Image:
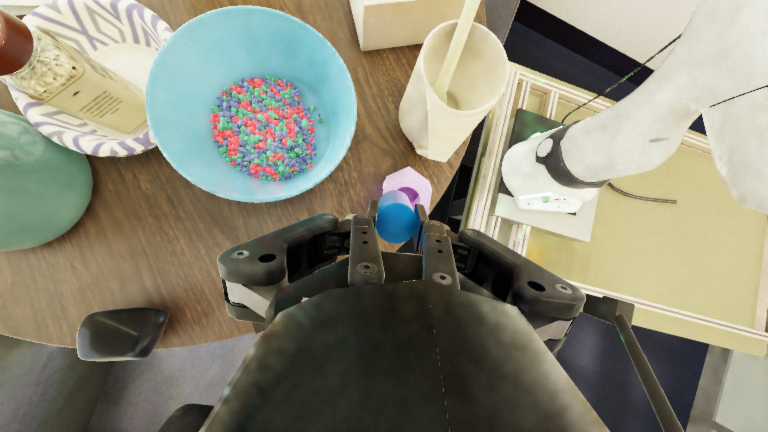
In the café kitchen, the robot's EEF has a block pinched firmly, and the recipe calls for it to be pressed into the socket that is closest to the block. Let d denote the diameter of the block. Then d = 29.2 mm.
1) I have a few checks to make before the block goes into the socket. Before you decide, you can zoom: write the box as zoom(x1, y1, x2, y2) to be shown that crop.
zoom(350, 150, 470, 270)
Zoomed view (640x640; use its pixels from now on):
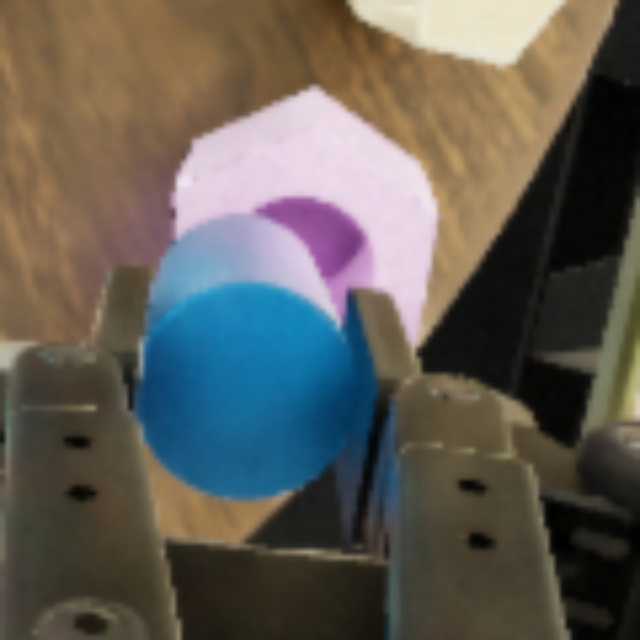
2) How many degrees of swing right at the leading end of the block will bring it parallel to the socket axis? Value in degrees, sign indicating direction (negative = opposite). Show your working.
Leading end at [237, 295]
50 mm back along its center line: [244, 374]
If it were straight, that would be at [216, 416]
The difference has a component of 23.7 px right
At about 7.35 px/mm, that's 23.7 / 7.35 = 3.2 mm
Its tail end leans asin(3.2 / 50) = 4° that way, so its leading end points left
So: +4
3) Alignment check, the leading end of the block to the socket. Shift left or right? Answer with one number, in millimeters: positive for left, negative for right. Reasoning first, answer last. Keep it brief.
Leading end at [237, 295], socket at [297, 272]
Gap along the axis ≈ 22.3 mm
Pushed straight in, it lands at [243, 257]
Its miss has a component of 54.7 px left
Scale that way ≈ 5.22 px/mm
Offset = 54.7 / 5.22 = 10.5 mm
So: -10.5
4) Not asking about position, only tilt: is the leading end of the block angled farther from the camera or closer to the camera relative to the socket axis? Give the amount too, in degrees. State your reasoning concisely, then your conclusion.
If it were straight, the block would be seen about 20° from end-on
It's seen about 12° from end-on
Its tail end leans 20 - 12 = 8° closer to the camera, so its leading end points farther from the camera
So: Farther, 8 degrees
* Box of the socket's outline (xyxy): [219, 196, 375, 344]
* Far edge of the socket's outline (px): [289, 344]
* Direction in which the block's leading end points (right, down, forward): [0.03, -0.26, 0.97]
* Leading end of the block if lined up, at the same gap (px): [295, 312]
